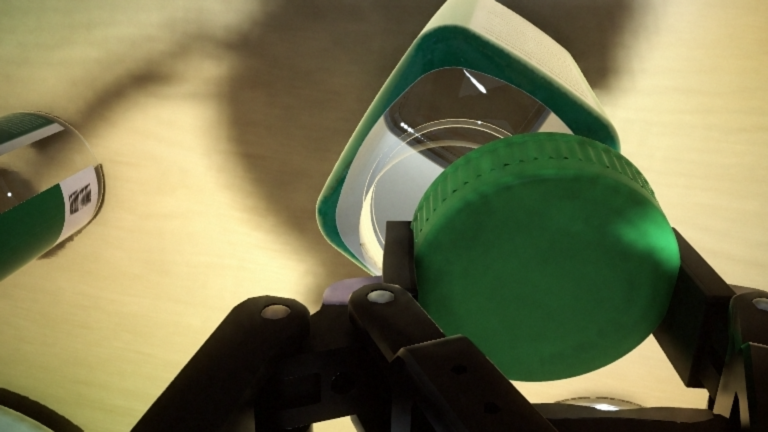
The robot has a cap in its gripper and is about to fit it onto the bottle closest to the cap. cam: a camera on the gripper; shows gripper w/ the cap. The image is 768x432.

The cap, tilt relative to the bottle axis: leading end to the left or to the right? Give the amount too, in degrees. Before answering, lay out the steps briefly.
Leading end at (532, 244)
10 mm back along its center line: (538, 269)
If it were straight, that would be at (533, 262)
The difference has a component of 5.3 px to the right
At about 4.53 px/mm, that's 5.3 / 4.53 = 1.2 mm
Its rear end leans asin(1.2 / 10) = 7° that way, so its leading end points to the left
Answer: 7° left
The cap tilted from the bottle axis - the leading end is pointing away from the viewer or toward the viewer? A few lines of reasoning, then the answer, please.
Leading end at (532, 244)
10 mm back along its center line: (538, 269)
If it were straight, that would be at (533, 262)
The difference has a component of 7.0 px away from the viewer
At about 3.99 px/mm, that's 7.0 / 3.99 = 1.8 mm
Its rear end leans asin(1.8 / 10) = 10° that way, so its leading end points toward the viewer
Answer: Toward
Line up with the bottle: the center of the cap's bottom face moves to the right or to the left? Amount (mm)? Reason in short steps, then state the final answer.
Leading end at (532, 244), bottle at (455, 213)
Gap along the axis ≈ 34.4 mm
Pushed straight on, it lands at (527, 195)
Its miss has a component of 70.8 px to the right
Scale that way ≈ 3.49 px/mm
Offset = 70.8 / 3.49 = 20.3 mm
Answer: 20.3 mm left
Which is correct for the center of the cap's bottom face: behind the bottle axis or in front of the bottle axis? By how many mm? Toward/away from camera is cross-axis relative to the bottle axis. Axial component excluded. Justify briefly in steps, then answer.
Leading end at (532, 244), bottle at (455, 213)
Gap along the axis ≈ 34.4 mm
Pushed straight on, it lands at (527, 195)
Its miss has a component of 21.4 px toward the viewer
Scale that way ≈ 3.22 px/mm
Offset = 21.4 / 3.22 = 6.6 mm
Answer: 6.6 mm in front
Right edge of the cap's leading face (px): (658, 242)
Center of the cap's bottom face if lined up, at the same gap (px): (446, 264)
